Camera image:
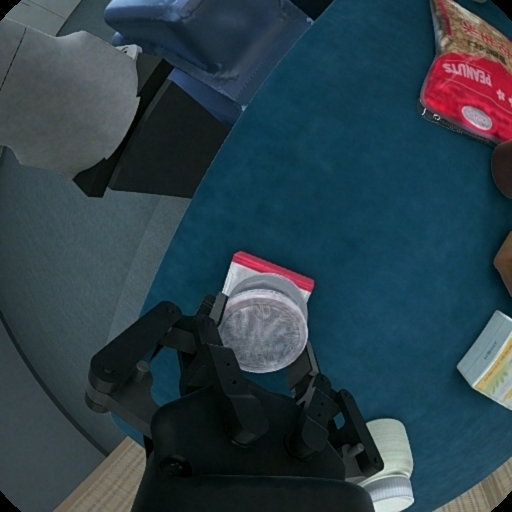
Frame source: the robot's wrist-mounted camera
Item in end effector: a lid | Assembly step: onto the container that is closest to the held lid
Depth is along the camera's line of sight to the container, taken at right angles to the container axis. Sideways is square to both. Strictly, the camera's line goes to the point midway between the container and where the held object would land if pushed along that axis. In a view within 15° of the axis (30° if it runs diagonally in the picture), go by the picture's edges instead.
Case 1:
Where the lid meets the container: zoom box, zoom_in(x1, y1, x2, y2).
zoom_in(160, 230, 320, 390)
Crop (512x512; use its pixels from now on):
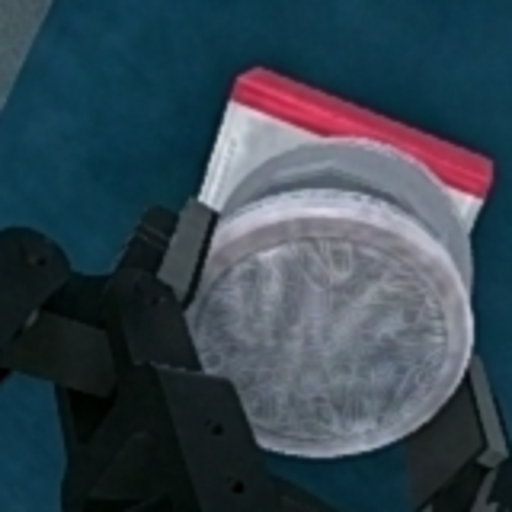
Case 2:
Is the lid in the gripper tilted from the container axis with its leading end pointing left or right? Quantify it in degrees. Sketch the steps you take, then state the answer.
Leading end at [320, 322]
10 mm back along its center line: [320, 348]
If it were straight, that would be at [309, 343]
The difference has a component of 12.4 px right
At about 4.95 px/mm, that's 12.4 / 4.95 = 2.5 mm
Its back end leans asin(2.5 / 10) = 14° that way, so its leading end points left
Final answer: Left, 14°
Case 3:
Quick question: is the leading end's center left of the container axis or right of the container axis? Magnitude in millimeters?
Right, 1.8 mm
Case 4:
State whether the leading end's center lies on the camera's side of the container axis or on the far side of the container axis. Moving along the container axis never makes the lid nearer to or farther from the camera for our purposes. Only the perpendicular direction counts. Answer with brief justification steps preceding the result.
Leading end at [320, 322], container at [329, 288]
Gap along the axis ≈ 9.3 mm
Pushed straight on, it lands at [329, 304]
Its miss has a component of 13.7 px away from the camera
Scale that way ≈ 3.95 px/mm
Offset = 13.7 / 3.95 = 3.5 mm
Final answer: Far side
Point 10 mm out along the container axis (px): [318, 307]
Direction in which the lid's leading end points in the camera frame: [0.02, -0.26, 0.97]
